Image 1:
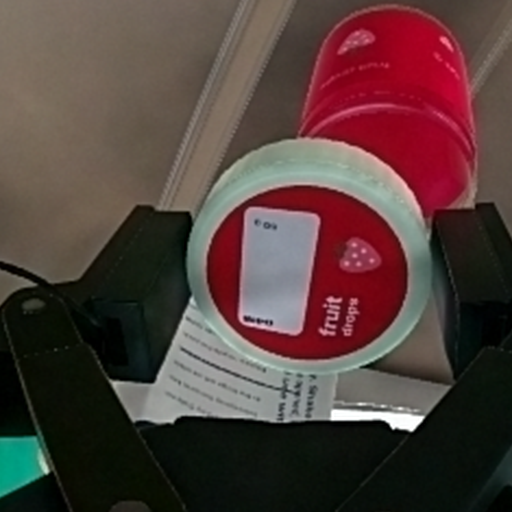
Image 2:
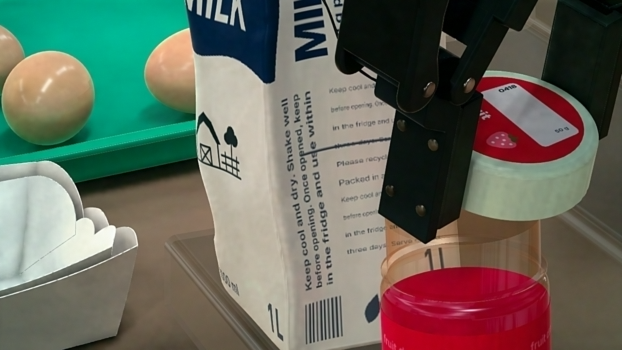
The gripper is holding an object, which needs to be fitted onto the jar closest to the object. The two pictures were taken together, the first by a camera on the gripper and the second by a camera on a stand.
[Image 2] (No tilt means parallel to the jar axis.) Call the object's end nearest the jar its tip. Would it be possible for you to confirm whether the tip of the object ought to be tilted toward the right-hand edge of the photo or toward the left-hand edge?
It ought to be tilted toward the right-hand edge.
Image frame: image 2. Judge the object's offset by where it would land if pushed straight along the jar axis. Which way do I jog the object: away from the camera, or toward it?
toward
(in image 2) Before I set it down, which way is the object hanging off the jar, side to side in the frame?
Right
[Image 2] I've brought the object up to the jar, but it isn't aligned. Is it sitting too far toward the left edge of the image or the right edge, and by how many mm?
The right edge, 12.2 mm
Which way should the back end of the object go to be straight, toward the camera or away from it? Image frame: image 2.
Away from the camera, by 15°.
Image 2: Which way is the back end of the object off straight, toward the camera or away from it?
Toward the camera, by 15°.
